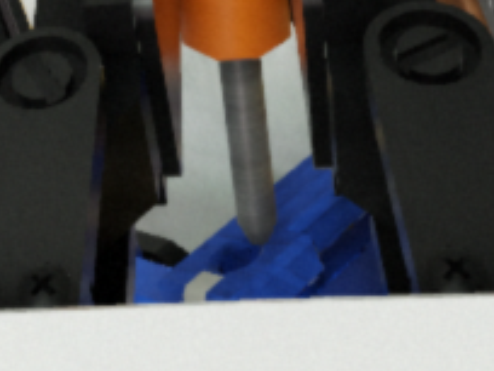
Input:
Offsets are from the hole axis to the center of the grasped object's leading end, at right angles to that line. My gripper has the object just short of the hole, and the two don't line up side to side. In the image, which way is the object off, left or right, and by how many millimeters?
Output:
Right, 4 mm
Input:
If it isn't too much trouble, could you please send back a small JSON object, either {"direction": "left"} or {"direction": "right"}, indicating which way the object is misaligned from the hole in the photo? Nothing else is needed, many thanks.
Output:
{"direction": "right"}
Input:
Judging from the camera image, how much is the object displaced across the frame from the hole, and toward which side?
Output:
4 mm toward the right
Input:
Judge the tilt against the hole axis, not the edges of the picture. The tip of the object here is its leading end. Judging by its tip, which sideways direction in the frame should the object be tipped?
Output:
Right
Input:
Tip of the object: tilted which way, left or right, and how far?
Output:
12.9° to the left
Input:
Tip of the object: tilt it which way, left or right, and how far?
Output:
12.9° to the right
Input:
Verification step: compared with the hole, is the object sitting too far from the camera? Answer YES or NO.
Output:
NO
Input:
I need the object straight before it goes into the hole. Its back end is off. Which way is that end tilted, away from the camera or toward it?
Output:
Toward the camera.
